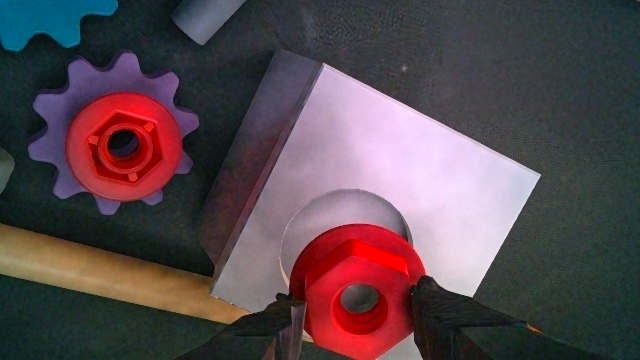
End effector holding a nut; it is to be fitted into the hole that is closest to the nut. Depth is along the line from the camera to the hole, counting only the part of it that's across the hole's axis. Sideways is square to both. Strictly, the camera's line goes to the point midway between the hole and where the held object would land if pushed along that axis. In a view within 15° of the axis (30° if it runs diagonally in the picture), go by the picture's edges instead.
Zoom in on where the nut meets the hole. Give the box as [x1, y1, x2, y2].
[190, 70, 480, 360]
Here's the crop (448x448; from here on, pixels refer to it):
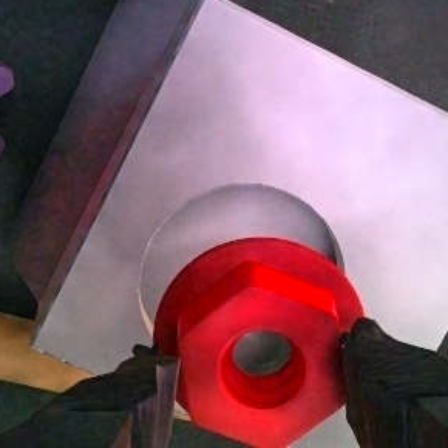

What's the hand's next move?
Tilt the nut's back end 6° right, pivoting on its leading end. Then push it straight in.
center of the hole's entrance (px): (242, 285)
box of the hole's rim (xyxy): [138, 183, 345, 382]
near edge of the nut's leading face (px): (222, 241)
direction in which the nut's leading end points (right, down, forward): [0.02, -0.22, 0.98]
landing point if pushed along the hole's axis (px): (240, 287)
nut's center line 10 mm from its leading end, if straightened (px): (268, 361)
